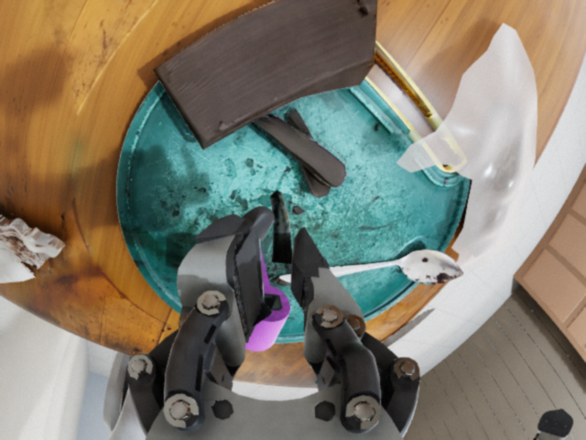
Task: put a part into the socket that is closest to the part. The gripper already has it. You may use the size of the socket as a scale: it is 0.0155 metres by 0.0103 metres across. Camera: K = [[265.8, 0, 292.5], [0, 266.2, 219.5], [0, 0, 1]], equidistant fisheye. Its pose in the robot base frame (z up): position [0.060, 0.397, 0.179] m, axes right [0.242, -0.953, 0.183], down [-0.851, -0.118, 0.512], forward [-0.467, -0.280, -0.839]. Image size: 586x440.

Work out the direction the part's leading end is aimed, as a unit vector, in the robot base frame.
[-0.96, -0.28, -0.05]

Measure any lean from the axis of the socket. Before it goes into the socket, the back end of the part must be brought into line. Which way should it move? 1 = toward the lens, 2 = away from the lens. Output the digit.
2

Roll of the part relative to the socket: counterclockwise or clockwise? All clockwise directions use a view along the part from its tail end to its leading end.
clockwise

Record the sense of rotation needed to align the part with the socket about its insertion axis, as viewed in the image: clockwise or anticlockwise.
anticlockwise

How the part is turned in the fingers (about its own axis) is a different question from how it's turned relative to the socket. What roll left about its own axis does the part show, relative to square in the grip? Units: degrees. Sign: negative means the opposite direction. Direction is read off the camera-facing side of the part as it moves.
6

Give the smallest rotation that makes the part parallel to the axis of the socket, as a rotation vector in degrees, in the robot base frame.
[0, 3, -21]

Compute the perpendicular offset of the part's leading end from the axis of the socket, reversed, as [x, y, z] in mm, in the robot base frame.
[0.0, 0.2, 0.5]

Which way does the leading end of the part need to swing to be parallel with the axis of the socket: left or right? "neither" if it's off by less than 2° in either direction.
left

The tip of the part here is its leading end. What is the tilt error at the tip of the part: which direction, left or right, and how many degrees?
Right, 18°
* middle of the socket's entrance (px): (265, 301)
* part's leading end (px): (282, 261)
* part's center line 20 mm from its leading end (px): (280, 229)
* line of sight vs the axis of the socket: 45°
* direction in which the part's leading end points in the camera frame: [0.02, 0.82, 0.57]
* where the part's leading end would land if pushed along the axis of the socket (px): (266, 300)
